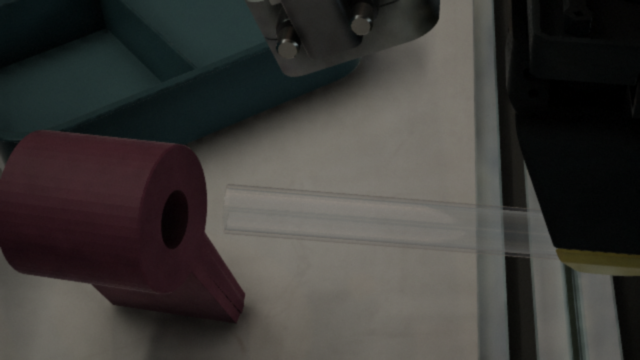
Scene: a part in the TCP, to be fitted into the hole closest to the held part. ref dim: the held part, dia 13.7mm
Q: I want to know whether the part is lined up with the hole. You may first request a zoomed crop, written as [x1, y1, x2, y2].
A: [100, 80, 380, 360]
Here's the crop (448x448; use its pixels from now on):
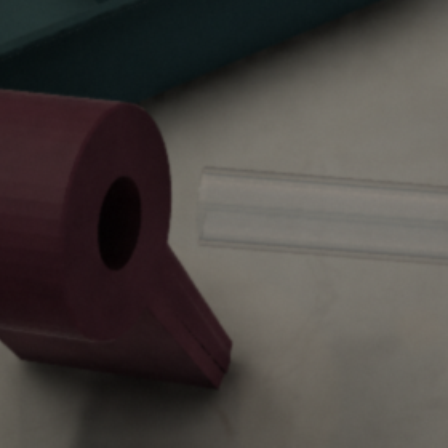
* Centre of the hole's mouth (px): (120,223)
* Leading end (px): (201,206)
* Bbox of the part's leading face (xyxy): [195, 166, 207, 245]
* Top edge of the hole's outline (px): (126,175)
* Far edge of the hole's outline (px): (140,225)
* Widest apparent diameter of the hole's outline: 95 px
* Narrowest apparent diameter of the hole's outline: 42 px
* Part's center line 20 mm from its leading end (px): (317,215)
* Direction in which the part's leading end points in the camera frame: [-1.00, -0.08, 0.06]
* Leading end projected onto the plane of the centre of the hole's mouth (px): (138,198)
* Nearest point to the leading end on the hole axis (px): (183,231)

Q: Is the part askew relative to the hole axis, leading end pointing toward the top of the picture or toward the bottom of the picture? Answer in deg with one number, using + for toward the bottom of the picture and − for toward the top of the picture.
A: +2

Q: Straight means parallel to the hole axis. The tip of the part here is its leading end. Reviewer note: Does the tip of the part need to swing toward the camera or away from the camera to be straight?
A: The tip needs to swing 17° away from the camera.

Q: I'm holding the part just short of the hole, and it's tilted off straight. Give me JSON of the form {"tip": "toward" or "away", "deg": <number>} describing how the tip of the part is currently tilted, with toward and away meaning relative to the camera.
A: {"tip": "toward", "deg": 17}

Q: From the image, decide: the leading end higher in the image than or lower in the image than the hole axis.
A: Higher

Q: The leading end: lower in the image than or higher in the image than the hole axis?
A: Higher

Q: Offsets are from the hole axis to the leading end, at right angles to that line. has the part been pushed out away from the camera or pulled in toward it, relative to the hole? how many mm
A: pushed out away from the camera, 6.0 mm

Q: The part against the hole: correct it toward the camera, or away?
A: toward the camera
